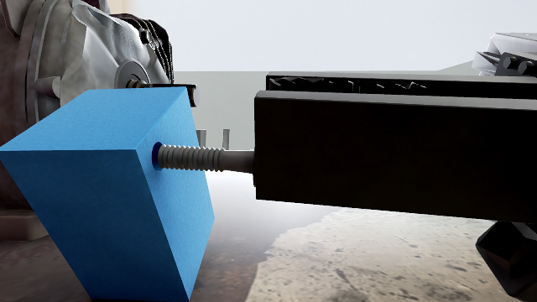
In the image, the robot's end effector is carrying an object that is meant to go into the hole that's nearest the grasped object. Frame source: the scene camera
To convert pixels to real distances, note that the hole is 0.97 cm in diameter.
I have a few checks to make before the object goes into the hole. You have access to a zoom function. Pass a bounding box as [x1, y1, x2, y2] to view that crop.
[90, 100, 250, 260]
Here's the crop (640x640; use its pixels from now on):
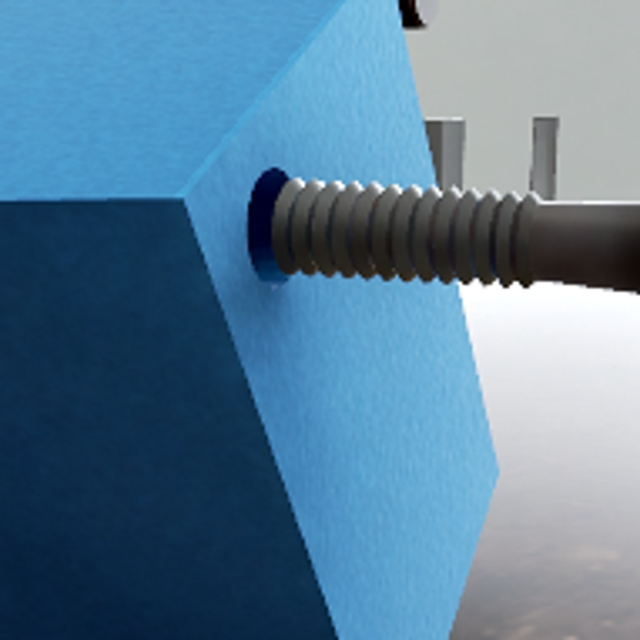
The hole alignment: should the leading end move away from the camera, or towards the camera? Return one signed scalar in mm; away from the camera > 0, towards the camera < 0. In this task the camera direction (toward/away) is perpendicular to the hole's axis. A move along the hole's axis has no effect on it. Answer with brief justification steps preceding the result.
Leading end at (293, 226), hole at (275, 228)
Gap along the axis ≈ 1.8 mm
Pushed straight in, it lands at (272, 227)
Its miss has a component of 3.4 px towards the camera
Scale that way ≈ 5.73 px/mm
Offset = 3.4 / 5.73 = 0.6 mm
Final answer: 0.6
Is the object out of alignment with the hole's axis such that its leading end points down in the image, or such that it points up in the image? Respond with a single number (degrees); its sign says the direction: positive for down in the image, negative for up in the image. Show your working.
Leading end at (293, 226)
20 mm back along its center line: (539, 241)
If it were straight, that would be at (539, 225)
The difference has a component of 16.4 px down in the image
At about 12.77 px/mm, that's 16.4 / 12.77 = 1.3 mm
Its back end leans asin(1.3 / 20) = 4° that way, so its leading end points up in the image
Final answer: -4
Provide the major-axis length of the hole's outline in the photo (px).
121 px
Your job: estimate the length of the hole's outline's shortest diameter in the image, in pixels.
55 px
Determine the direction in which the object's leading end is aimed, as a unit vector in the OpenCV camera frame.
[-0.99, -0.06, 0.09]
